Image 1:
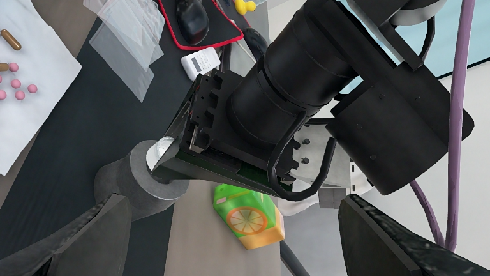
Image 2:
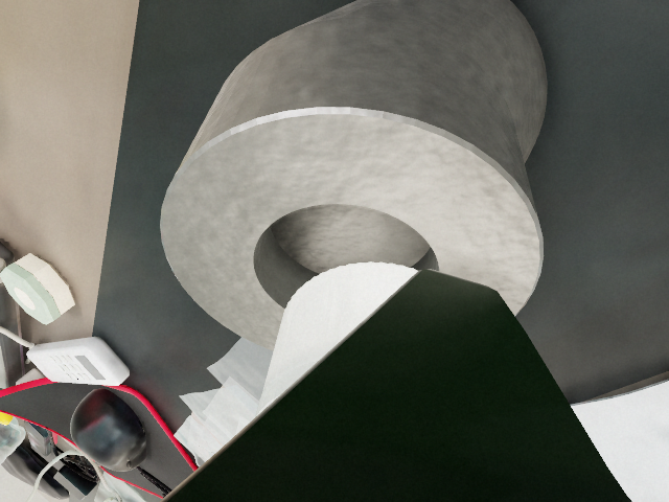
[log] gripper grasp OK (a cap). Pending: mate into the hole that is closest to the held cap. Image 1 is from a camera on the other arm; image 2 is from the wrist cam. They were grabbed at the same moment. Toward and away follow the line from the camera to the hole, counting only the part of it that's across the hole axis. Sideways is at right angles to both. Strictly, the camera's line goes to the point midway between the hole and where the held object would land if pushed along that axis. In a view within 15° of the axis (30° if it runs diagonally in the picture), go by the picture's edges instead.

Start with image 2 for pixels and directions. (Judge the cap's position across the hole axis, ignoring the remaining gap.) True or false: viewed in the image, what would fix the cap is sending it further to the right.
False

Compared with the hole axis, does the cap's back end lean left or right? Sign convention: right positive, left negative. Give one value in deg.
0
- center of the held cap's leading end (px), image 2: [376, 329]
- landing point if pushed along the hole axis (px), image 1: [155, 166]

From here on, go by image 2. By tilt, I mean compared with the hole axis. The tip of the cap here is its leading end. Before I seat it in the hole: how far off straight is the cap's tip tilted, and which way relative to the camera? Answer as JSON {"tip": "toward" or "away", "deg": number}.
{"tip": "away", "deg": 6}

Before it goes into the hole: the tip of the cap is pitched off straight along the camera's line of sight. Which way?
Away from the lens
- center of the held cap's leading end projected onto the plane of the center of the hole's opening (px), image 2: [378, 287]
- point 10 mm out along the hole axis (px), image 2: [339, 323]
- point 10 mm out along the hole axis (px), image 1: [166, 163]
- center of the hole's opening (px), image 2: [344, 275]
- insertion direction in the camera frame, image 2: [0.11, -0.73, 0.67]
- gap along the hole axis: 8.8 mm
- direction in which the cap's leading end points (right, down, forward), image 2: [0.10, -0.65, 0.75]

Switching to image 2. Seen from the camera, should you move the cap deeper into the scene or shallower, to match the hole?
Shallower

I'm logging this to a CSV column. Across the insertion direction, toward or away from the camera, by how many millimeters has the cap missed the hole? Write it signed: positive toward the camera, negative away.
-2.3
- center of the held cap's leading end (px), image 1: [160, 161]
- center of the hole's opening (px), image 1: [161, 168]

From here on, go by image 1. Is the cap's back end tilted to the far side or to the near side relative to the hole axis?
near side

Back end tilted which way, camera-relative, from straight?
Toward the camera.
